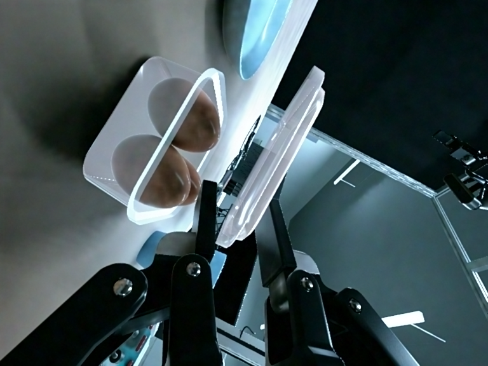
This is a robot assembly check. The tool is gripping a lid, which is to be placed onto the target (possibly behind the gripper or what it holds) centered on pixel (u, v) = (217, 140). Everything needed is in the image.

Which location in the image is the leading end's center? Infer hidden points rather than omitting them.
x=257, y=162
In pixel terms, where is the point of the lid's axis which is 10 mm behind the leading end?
x=270, y=169
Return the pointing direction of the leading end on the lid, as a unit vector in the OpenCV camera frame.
[-0.87, -0.48, -0.02]
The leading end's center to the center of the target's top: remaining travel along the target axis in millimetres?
30.9 mm
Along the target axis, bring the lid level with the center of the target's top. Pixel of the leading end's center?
x=216, y=140
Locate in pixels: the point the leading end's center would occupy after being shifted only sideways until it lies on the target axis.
x=257, y=162
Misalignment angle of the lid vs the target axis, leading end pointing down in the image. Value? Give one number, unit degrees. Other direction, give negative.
-1.4
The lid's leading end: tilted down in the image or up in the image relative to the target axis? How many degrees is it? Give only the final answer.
up, 1.4°
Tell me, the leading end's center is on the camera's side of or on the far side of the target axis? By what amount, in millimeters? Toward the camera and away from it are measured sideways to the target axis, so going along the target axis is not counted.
Unclear from this view: somewhere between 10.0 mm to the camera's side and 4.0 mm to the far side. I'd look again from closer, or from another side.
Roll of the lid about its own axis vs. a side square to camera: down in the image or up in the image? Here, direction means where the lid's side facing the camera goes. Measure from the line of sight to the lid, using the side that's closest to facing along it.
up
